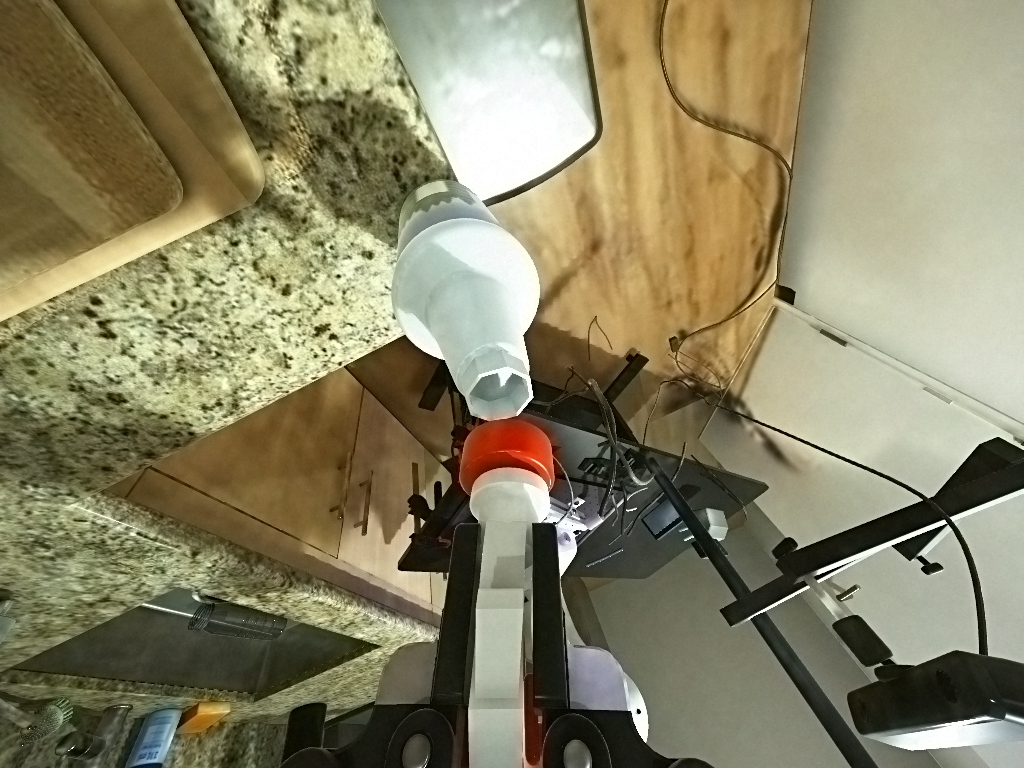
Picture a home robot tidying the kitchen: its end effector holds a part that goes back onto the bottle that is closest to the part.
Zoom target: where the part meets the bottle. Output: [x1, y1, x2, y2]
[170, 158, 780, 768]
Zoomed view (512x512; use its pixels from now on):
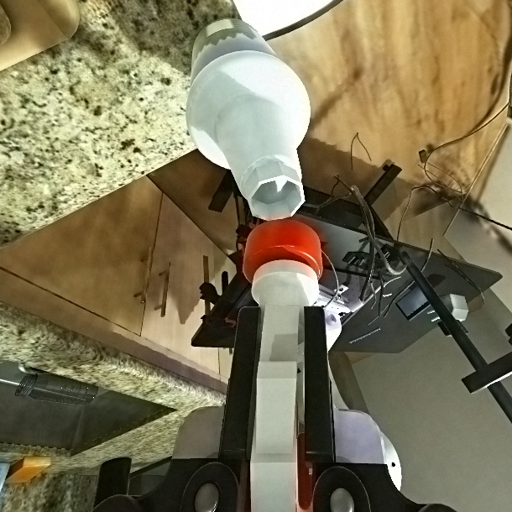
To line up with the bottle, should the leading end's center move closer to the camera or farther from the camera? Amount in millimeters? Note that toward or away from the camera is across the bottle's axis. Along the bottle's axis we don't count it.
Closer, 13.7 mm
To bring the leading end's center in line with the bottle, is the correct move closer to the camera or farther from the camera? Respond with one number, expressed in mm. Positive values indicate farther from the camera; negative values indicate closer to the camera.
-13.7
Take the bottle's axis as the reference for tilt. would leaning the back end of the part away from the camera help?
yes
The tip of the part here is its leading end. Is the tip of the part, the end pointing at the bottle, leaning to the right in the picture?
Yes
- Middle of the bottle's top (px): (276, 200)
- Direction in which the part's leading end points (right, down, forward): [0.01, -0.60, 0.80]
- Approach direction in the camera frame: [-0.23, -0.60, 0.76]
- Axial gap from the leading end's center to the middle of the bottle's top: 15.6 mm
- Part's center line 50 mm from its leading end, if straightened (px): (318, 364)
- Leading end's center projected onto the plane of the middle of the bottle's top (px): (276, 222)
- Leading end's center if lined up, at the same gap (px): (284, 223)
